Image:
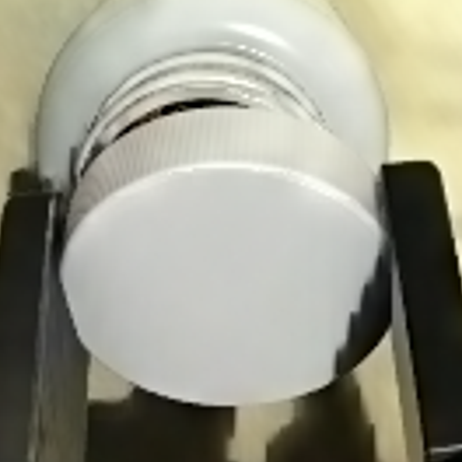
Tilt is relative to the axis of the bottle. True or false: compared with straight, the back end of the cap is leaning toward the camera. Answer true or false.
false

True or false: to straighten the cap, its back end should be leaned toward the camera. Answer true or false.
true

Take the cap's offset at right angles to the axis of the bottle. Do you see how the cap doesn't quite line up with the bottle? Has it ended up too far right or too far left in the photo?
It's ended up too far right.

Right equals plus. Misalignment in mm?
3.1 mm
